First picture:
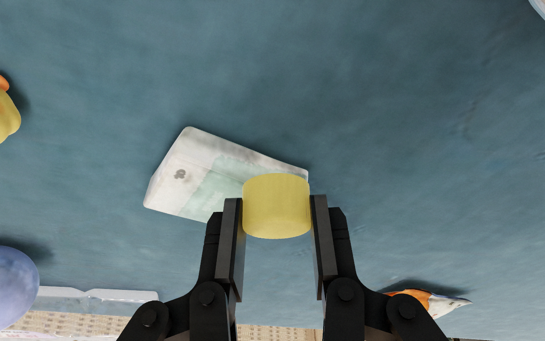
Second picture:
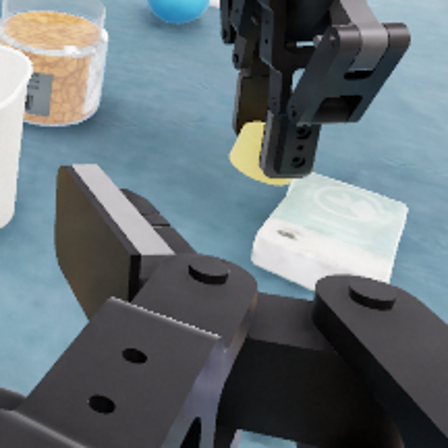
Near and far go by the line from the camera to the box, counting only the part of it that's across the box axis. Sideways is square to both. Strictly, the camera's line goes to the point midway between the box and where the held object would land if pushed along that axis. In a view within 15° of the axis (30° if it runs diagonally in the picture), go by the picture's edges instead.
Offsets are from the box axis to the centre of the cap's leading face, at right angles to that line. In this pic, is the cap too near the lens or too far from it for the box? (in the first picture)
Too near
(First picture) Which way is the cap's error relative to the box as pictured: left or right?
Right
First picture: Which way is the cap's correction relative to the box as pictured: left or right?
Left
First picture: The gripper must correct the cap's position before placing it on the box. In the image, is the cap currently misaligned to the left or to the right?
To the right
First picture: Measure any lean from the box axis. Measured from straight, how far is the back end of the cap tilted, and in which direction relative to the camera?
10°, away from the camera
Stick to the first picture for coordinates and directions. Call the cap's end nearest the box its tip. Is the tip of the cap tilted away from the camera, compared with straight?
No
